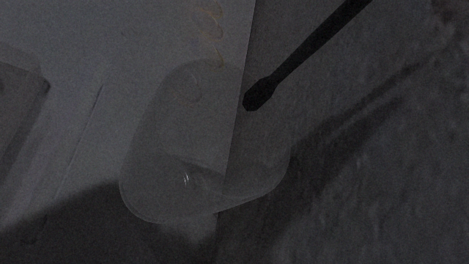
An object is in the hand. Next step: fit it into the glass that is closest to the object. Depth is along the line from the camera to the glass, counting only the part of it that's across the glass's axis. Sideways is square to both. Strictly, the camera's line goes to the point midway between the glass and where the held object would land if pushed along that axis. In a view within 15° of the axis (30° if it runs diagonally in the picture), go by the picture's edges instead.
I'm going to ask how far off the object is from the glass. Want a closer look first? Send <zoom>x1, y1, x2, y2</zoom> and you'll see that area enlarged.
<zoom>120, 0, 350, 230</zoom>
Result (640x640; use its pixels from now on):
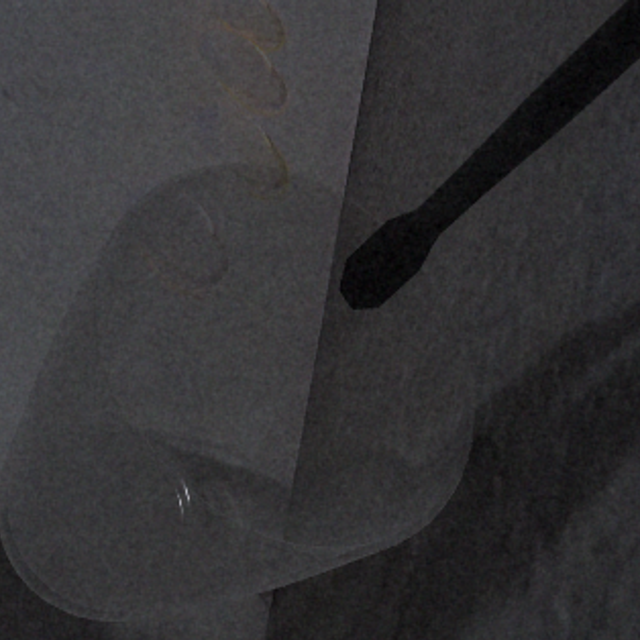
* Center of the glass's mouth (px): (307, 342)
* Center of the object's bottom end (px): (346, 298)
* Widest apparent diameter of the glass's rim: 417 px
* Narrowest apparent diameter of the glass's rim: 317 px
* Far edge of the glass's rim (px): (407, 252)
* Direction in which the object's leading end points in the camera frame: [-0.56, 0.49, 0.67]
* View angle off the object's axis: 53 deg
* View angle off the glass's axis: 41 deg
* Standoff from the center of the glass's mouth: 13.0 mm
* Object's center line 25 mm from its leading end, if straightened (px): (450, 204)
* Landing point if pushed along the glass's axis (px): (303, 336)
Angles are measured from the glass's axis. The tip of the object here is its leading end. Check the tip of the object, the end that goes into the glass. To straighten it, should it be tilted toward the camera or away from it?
Away from it
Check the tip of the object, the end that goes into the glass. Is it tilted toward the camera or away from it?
Toward the camera
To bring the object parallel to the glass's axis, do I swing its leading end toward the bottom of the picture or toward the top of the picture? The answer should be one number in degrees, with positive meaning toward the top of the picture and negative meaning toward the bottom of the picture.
1
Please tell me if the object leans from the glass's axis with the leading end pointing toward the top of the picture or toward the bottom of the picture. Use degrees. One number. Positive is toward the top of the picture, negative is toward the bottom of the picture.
-1
